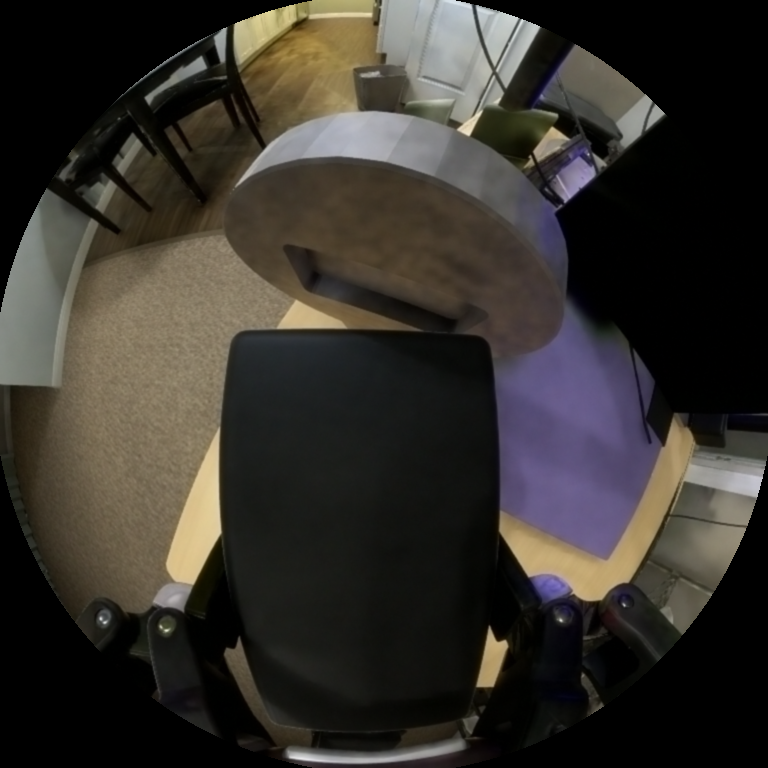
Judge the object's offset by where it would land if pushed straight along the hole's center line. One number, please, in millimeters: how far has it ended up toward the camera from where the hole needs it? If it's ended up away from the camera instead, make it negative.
+13.0 mm
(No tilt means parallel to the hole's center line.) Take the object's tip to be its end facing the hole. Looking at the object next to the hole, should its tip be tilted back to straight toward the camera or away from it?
Its tip should be tilted back toward the camera.
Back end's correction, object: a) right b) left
b
